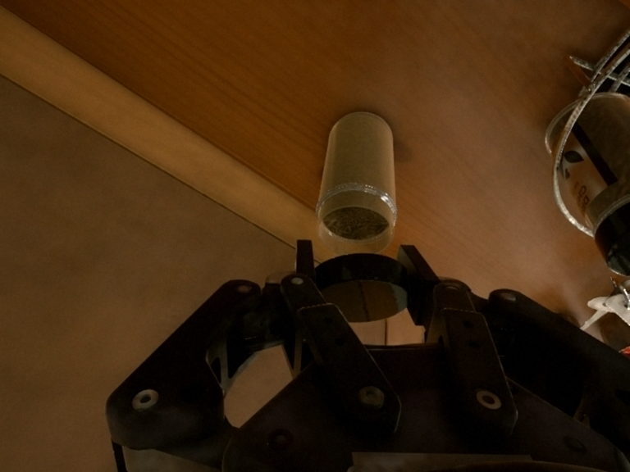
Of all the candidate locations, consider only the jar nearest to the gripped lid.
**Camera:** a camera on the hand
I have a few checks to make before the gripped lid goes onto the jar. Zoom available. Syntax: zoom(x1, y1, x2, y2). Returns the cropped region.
zoom(280, 170, 470, 360)
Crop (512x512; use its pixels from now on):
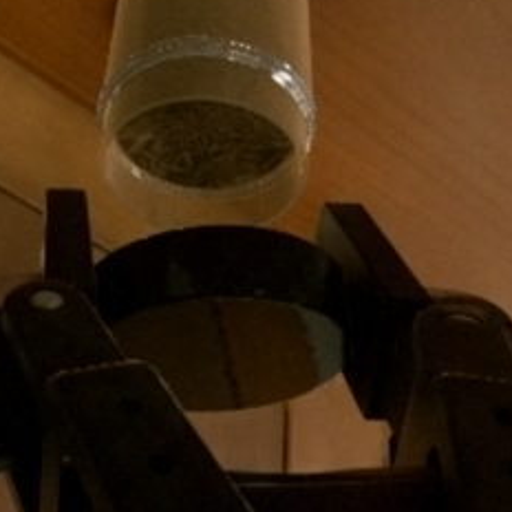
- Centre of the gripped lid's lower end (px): (210, 295)
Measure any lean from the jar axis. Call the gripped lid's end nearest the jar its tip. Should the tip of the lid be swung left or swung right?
It should be swung right.
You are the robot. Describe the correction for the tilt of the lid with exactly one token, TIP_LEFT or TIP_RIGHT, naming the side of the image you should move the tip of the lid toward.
TIP_RIGHT
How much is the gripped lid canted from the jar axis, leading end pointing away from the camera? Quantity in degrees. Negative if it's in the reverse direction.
-6.8
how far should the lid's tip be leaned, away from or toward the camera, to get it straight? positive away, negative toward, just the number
+6.8°
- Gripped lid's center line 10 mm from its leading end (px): (215, 348)
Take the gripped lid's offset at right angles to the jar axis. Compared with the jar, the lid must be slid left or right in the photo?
Left
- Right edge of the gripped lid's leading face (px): (343, 291)
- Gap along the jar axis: 29.3 mm
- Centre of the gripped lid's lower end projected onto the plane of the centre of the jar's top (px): (216, 171)
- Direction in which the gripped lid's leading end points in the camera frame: [0.00, -0.81, 0.59]
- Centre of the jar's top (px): (201, 172)
